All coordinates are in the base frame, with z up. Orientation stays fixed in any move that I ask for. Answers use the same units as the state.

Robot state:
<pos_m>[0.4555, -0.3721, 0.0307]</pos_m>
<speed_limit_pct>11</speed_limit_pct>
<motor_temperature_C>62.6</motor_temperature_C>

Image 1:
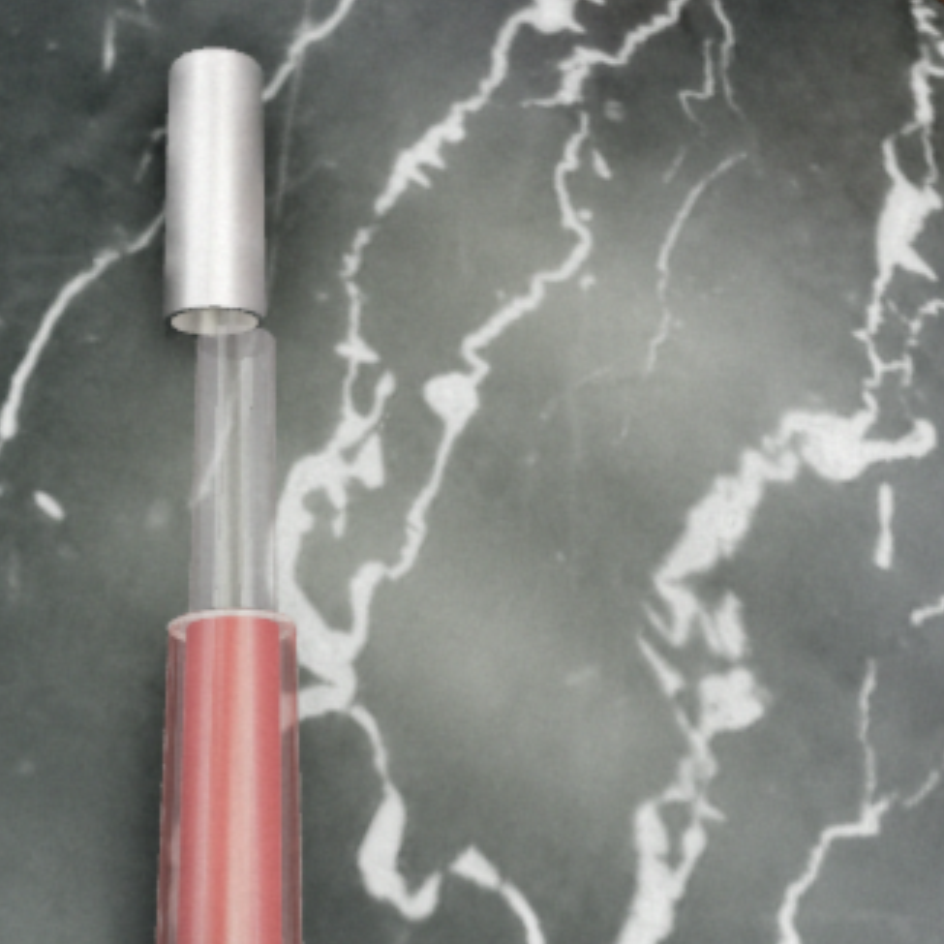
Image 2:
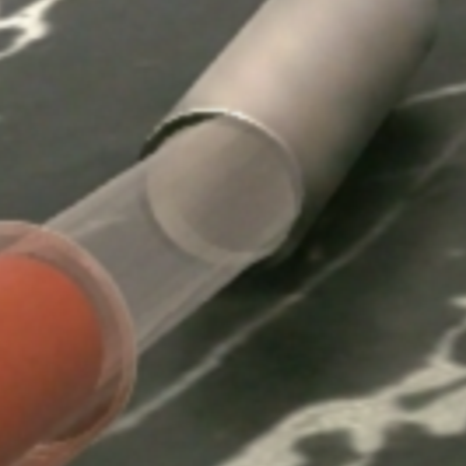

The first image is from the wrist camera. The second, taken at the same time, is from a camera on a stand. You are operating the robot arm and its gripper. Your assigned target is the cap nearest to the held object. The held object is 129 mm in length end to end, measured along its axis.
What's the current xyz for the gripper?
[0.4555, -0.3721, 0.0307]
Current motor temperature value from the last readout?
62.6 C
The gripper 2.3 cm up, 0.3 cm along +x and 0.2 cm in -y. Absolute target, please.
[0.4585, -0.3741, 0.0537]
